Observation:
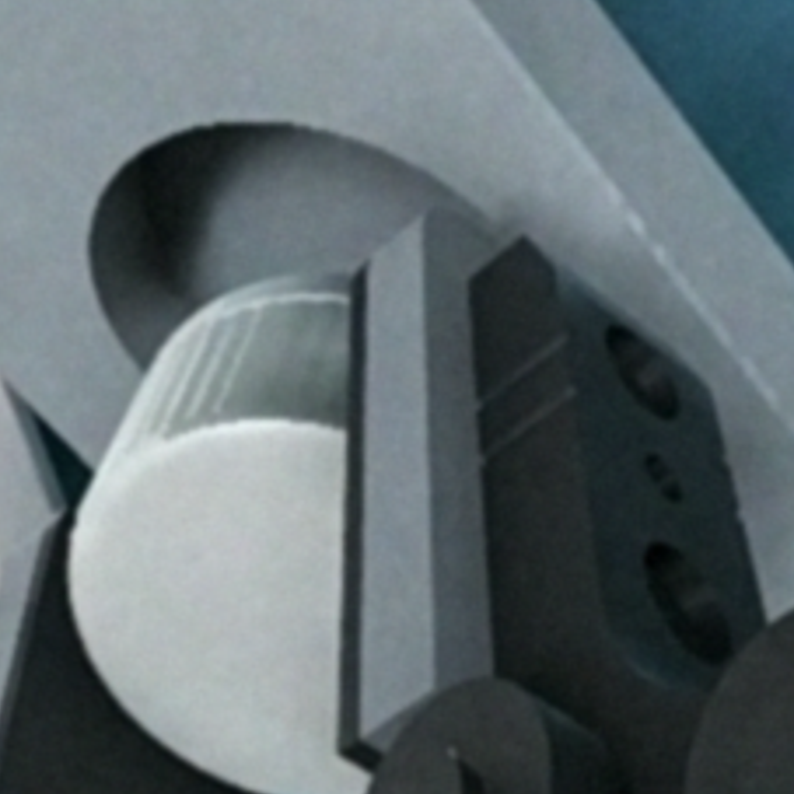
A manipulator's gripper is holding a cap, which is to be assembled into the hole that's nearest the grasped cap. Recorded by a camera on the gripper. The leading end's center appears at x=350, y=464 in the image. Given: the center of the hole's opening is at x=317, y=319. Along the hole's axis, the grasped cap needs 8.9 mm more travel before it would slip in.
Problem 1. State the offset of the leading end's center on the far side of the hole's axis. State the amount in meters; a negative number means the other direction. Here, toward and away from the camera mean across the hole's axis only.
0.0027
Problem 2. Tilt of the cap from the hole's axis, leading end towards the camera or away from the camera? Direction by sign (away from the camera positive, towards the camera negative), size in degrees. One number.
14.5
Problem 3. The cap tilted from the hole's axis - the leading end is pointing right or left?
left
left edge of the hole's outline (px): x=91, y=218
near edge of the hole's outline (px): x=385, y=150
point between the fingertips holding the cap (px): x=313, y=515
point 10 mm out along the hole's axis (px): x=272, y=418
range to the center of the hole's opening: 12.7 cm
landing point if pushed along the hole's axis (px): x=386, y=374
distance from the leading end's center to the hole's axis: 0.0071 m
